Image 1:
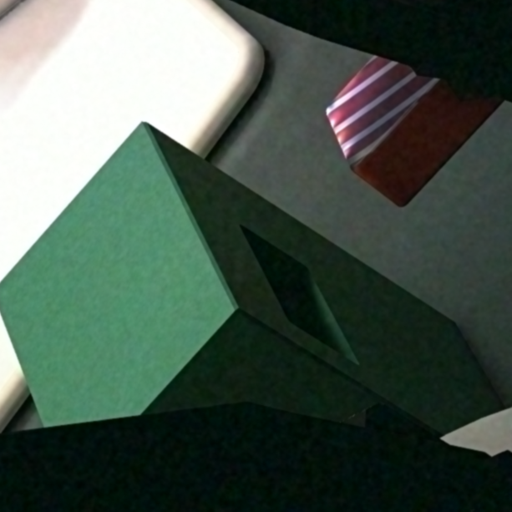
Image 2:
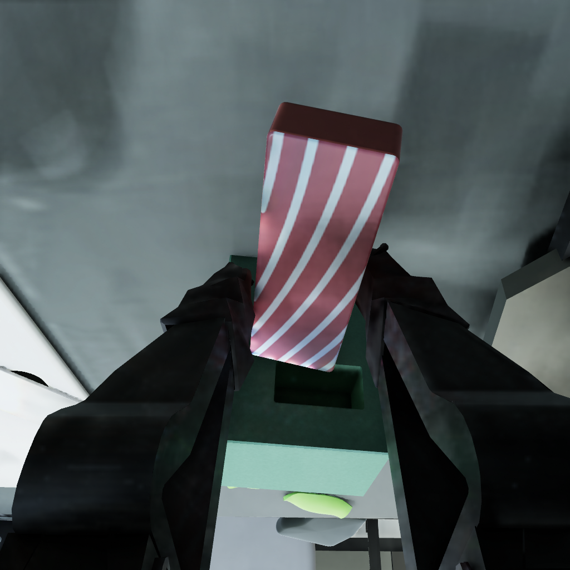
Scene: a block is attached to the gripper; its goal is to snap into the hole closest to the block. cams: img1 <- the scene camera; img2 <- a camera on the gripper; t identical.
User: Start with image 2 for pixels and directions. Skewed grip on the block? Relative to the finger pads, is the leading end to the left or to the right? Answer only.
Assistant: Left
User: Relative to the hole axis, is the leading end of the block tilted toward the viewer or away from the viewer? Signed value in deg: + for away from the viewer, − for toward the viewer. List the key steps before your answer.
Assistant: If it were straight, the block would be seen about 33° from end-on
It's seen about 34° from end-on
Its back end leans 34 - 33 = 1° away from the viewer, so its leading end points toward the viewer
Final answer: -1
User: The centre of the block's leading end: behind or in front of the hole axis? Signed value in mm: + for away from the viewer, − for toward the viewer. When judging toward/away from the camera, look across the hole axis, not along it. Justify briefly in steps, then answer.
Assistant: Image 2: leading end at (294, 348), hole at (319, 383)
Image 1: leading end at (361, 159), hole at (298, 293)
Let g be the gap along the axis, d the offset away from image 2's camera, and s the offset to the right in image 2
s ≈ -10.4 mm
In image 2 it looks 7.6 mm out along the axis: 0.5 g + 0.86 d + 0.05 s = 7.6
In image 1 it looks 23.1 mm out along the axis: 0.97 g + 0.1 d - 0.23 s = 23.1
Solving: g = 21.7 mm, d = -3.2 mm
Final answer: -3.2
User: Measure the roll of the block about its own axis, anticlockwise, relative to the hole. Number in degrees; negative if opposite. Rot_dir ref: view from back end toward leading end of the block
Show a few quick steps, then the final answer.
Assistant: Across its leading end, its midline runs from (253, 339) to (335, 357)
Matched to the hole, that would run from (252, 345) to (335, 352)
So it's rolled about 9° clockwise
Final answer: -9
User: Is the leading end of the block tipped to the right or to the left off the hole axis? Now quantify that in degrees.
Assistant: 0°
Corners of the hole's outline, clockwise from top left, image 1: (237, 222), (307, 266), (360, 366), (289, 321)
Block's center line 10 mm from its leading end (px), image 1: (402, 115)
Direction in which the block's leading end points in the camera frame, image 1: [-0.65, 0.72, 0.25]
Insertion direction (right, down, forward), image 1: [-0.64, 0.72, 0.27]
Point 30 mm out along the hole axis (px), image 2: (334, 333)
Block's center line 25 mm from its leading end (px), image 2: (304, 296)
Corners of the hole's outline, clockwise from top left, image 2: (276, 359), (361, 366), (364, 409), (273, 402)
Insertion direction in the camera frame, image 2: [-0.10, 0.63, 0.77]
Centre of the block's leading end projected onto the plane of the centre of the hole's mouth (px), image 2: (286, 383)
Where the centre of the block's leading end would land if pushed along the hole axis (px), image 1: (275, 255)
